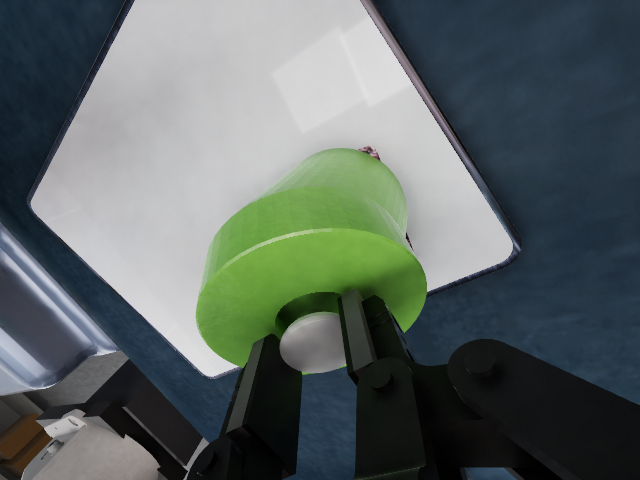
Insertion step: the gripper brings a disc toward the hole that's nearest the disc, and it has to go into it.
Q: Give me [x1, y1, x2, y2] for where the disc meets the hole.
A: [220, 220, 380, 380]
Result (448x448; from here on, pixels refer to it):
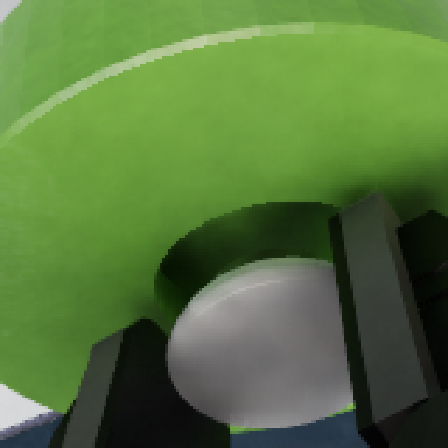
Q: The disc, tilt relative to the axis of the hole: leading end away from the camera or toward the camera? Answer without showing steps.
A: Away
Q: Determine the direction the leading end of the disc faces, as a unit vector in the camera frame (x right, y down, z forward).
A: [-0.13, -0.51, 0.85]
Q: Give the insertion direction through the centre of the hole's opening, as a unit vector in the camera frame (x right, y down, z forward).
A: [-0.16, -0.64, 0.75]
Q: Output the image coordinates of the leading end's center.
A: (274, 301)
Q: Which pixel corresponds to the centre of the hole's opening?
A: (271, 278)
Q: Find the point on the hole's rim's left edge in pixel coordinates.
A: (155, 301)
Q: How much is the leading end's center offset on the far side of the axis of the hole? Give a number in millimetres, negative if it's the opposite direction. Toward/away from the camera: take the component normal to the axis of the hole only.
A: -0.1
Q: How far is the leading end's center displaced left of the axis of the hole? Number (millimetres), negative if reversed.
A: 0.2
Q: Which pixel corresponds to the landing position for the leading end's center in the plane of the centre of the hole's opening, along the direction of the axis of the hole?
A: (270, 278)
